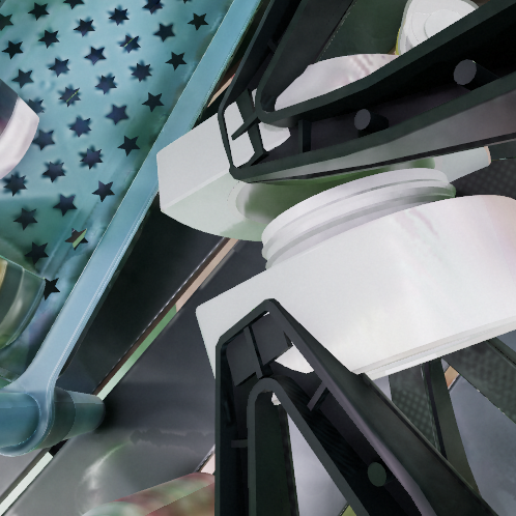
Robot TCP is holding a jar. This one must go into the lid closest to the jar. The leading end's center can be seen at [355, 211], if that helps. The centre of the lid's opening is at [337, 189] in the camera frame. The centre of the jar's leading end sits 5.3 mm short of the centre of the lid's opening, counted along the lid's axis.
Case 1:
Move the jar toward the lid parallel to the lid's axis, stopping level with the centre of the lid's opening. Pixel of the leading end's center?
[349, 185]

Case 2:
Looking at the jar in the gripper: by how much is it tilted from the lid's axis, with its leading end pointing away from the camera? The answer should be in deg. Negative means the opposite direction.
-3

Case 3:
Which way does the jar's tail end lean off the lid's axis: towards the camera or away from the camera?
away

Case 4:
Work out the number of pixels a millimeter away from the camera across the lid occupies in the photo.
1.9

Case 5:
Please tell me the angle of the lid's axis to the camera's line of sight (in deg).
69°

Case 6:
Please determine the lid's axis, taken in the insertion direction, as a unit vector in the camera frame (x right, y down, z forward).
[-0.21, -0.90, 0.37]

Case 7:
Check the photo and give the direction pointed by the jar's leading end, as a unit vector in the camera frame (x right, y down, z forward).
[-0.31, -0.89, 0.32]

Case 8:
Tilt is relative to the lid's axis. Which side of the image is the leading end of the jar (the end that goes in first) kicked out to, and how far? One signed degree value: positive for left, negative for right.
6°

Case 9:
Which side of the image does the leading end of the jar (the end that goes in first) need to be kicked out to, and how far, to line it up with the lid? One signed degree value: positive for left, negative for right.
-6°
